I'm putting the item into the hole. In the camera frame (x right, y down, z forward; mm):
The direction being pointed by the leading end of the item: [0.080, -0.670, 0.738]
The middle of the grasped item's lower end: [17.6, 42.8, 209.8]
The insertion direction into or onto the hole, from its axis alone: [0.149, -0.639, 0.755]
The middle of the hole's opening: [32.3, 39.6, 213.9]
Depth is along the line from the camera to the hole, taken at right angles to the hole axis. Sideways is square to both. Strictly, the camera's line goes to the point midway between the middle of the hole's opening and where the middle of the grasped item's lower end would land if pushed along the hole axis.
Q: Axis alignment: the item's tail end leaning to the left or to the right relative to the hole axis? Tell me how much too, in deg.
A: 4 degrees right
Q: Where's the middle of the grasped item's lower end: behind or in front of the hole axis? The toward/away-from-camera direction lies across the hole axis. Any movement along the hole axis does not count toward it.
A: in front
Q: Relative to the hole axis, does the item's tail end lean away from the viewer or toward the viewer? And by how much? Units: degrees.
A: 2 degrees away
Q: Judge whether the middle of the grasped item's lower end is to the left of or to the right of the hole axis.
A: left
